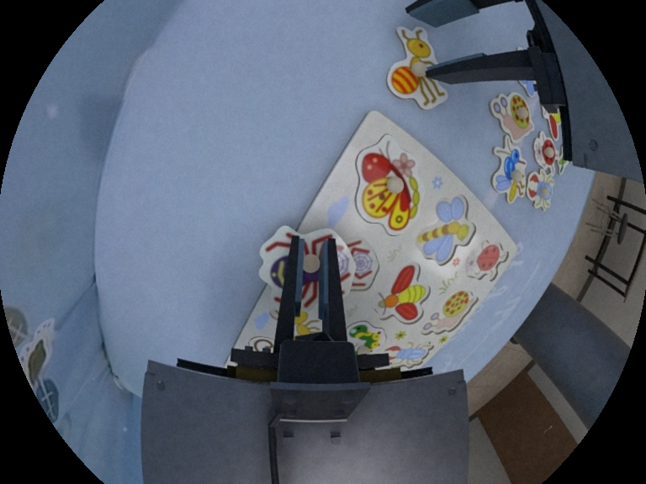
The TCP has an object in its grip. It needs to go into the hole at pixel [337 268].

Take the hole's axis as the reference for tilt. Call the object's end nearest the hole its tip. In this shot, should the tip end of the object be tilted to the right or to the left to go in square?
It should be tilted to the right.
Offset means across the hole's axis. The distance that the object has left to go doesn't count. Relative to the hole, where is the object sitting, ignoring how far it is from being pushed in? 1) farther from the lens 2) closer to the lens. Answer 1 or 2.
2
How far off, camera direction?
14.3 mm too close to the camera.
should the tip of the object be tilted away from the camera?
no
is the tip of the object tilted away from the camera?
yes
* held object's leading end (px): (306, 268)
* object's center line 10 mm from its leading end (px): (306, 269)
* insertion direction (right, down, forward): [-0.08, -0.36, 0.93]
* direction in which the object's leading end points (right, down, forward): [-0.10, 0.03, 0.99]
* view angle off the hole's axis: 29 degrees
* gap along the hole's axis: 18.0 mm
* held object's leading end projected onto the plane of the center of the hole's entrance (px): (306, 257)
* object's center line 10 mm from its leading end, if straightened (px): (306, 275)
